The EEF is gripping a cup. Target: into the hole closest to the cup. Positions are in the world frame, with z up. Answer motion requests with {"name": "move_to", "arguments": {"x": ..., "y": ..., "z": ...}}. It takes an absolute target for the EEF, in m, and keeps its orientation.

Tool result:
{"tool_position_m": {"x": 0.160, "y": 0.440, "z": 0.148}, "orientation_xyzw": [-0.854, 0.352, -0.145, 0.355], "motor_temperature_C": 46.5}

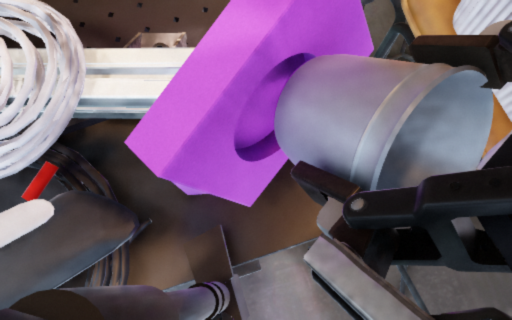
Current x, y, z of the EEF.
{"x": 0.160, "y": 0.440, "z": 0.148}
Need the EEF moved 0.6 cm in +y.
{"name": "move_to", "arguments": {"x": 0.160, "y": 0.446, "z": 0.148}}
